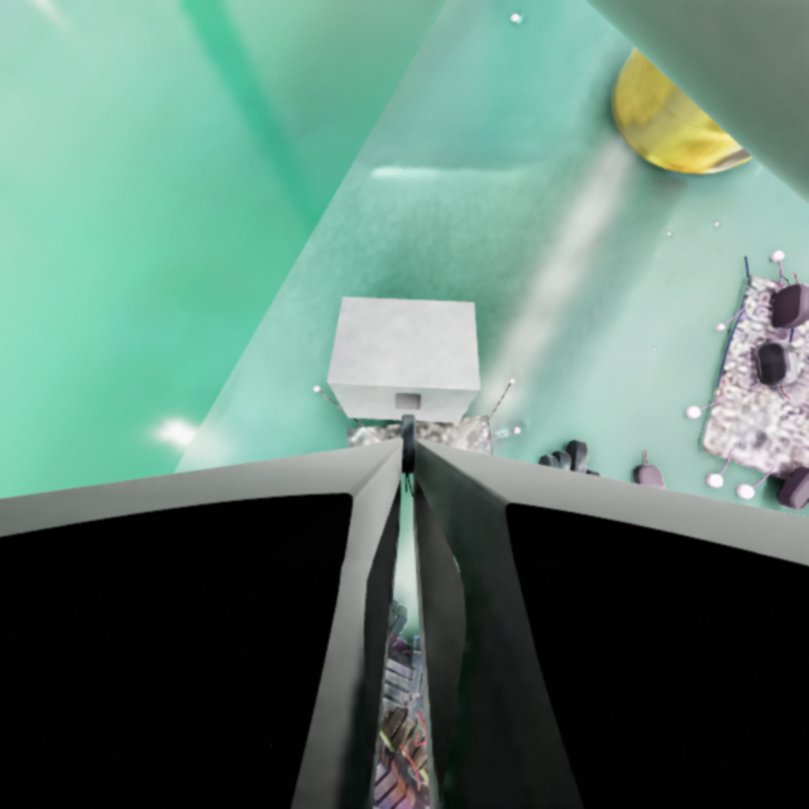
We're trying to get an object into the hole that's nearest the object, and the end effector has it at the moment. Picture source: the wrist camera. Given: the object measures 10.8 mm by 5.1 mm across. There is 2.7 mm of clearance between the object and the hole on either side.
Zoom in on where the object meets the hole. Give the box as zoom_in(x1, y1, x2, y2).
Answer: zoom_in(320, 350, 500, 530)
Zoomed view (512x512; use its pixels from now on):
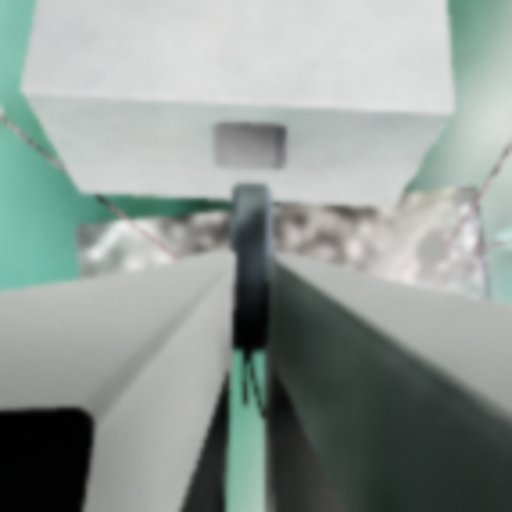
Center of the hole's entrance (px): [250, 148]
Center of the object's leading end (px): [251, 194]
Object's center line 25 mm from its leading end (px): [248, 372]
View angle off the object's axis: 50.1 degrees
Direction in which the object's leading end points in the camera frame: [0.03, -0.73, 0.68]
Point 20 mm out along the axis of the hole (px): [243, 293]
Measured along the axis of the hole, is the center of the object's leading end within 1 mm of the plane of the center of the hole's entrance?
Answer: No
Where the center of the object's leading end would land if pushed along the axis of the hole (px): [254, 142]
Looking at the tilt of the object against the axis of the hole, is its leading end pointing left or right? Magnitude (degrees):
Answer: Left, 1.1 degrees
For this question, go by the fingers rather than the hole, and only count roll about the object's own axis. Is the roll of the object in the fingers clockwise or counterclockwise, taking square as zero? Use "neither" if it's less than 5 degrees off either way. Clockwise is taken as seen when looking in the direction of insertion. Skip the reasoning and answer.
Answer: neither
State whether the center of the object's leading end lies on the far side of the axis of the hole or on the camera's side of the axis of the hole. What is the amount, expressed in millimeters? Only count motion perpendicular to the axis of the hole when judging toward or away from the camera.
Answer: Camera's side, 1.9 mm
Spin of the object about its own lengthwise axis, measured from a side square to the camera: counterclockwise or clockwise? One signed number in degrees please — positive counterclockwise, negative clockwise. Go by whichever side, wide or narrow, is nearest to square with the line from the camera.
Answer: -0.9
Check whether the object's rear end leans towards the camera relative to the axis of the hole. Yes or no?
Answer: Yes
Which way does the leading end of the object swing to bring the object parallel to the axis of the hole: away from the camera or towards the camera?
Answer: Towards
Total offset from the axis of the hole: 2.0 mm
